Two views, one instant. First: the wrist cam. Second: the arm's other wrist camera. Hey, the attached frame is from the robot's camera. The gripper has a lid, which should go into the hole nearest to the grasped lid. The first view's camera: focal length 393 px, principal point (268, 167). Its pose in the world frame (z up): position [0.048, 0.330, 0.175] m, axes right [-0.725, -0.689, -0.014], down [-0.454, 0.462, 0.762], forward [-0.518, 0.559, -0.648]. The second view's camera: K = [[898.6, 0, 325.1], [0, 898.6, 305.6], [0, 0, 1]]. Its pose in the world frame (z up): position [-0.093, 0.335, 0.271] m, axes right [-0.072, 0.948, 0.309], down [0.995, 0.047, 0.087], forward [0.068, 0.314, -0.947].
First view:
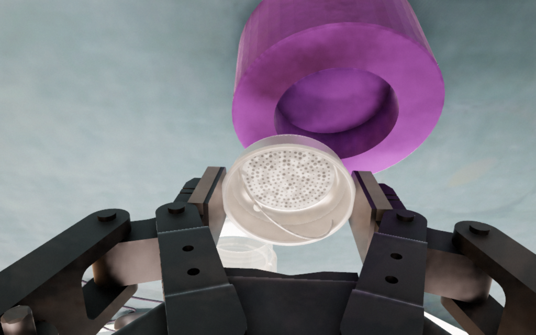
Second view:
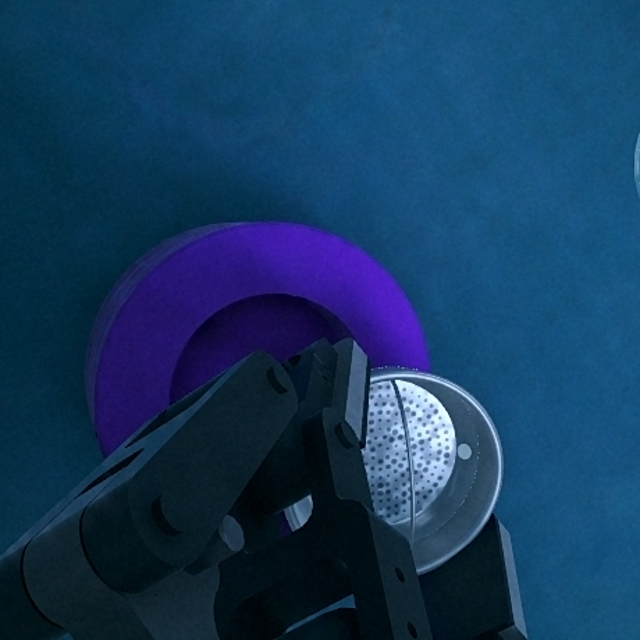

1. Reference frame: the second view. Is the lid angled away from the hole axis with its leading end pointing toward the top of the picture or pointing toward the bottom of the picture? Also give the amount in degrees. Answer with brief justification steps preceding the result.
Leading end at (379, 453)
30 mm back along its center line: (412, 510)
If it were straight, that would be at (432, 487)
The difference has a component of 21.5 px toward the bottom of the picture
At about 4.65 px/mm, that's 21.5 / 4.65 = 4.6 mm
Its tail end leans asin(4.6 / 30) = 9° that way, so its leading end points toward the top of the picture
So: Up, 9°
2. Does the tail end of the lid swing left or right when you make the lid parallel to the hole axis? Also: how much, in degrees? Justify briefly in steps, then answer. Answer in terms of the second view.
Leading end at (379, 453)
30 mm back along its center line: (412, 510)
If it were straight, that would be at (432, 487)
The difference has a component of 18.5 px left
At about 4.4 px/mm, that's 18.5 / 4.4 = 4.2 mm
Its tail end leans asin(4.2 / 30) = 8° that way, so its leading end points right
So: Right, 8°
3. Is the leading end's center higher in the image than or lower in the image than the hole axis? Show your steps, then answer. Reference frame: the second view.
Leading end at (379, 453), hole at (273, 396)
Gap along the axis ≈ 25.1 mm
Pushed straight in, it lands at (345, 430)
Its miss has a component of 39.1 px toward the bottom of the picture
Scale that way ≈ 3.73 px/mm
Offset = 39.1 / 3.73 = 10.5 mm
So: Lower
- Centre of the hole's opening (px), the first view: (335, 119)
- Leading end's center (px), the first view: (287, 176)
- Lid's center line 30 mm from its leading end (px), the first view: (287, 229)
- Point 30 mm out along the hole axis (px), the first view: (342, 172)
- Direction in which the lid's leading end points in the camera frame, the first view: [0.04, -0.61, 0.79]
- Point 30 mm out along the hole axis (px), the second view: (306, 420)
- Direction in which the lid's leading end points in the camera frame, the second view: [-0.17, -0.24, 0.96]
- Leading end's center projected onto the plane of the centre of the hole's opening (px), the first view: (286, 133)
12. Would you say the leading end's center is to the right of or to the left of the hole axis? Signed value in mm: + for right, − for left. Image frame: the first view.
-21.8
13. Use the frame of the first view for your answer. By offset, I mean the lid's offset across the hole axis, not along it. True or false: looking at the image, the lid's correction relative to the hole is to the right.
True
